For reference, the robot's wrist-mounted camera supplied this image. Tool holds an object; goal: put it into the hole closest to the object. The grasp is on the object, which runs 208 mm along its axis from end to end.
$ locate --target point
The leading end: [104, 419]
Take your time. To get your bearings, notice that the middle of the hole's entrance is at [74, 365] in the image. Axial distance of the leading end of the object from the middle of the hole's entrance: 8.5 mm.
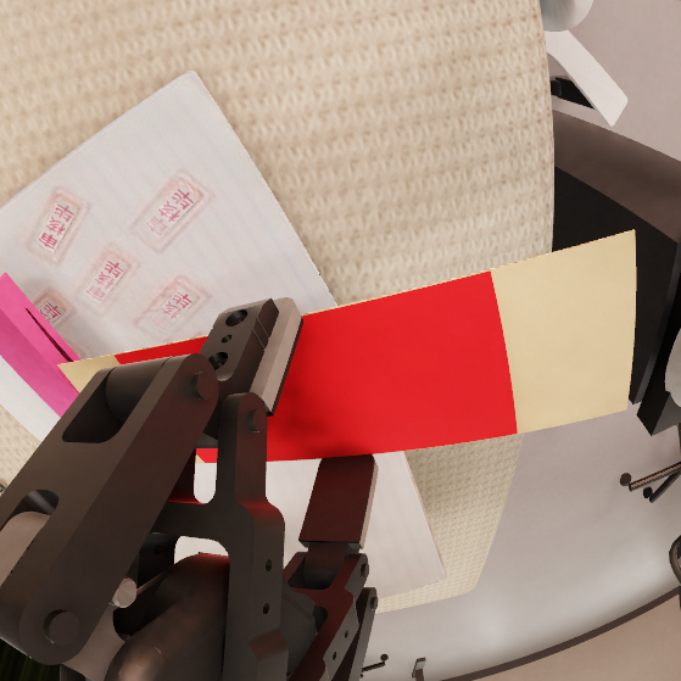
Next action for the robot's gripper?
Swing the object's rear end 6 degrees towards the camera, pivoting on its leading end. Move the object 27 mm up in the image and 7 mm towards the camera. Then push it straight in.
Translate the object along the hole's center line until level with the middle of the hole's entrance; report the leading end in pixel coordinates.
[93, 419]
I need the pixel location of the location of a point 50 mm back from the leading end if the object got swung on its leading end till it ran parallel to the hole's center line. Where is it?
[180, 413]
